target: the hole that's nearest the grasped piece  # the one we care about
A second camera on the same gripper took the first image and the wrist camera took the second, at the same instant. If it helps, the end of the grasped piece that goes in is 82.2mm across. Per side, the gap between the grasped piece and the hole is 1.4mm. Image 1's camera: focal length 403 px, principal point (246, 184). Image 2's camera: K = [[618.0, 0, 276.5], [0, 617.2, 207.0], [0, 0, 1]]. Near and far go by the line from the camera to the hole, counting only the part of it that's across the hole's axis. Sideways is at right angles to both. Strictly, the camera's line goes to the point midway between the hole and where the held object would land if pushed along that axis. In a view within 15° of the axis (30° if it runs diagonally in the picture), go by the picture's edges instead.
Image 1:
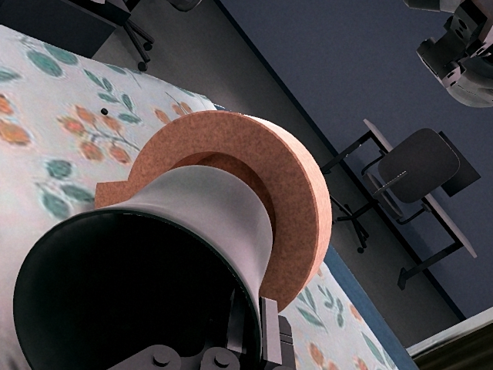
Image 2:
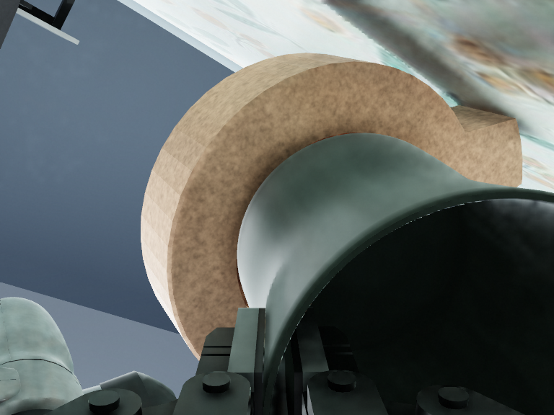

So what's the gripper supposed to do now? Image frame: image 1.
Swing the grasped piece's rear end 14 degrees up in the image and 11 degrees farther from the camera, pivoting on its leading end. Move the grasped piece 5.9 mm up in the image. Then guide it straight in.

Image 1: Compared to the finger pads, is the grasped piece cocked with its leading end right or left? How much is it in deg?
right, 8 degrees
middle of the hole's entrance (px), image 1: (209, 221)
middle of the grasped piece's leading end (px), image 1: (201, 234)
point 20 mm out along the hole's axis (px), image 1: (192, 226)
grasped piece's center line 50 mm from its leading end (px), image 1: (174, 273)
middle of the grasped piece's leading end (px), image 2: (353, 248)
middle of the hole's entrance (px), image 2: (341, 244)
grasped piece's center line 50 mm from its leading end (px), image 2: (402, 308)
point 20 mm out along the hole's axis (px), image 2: (371, 264)
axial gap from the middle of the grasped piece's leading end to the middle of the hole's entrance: 13.9 mm
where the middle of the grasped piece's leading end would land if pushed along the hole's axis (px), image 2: (333, 235)
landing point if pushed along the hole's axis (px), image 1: (212, 230)
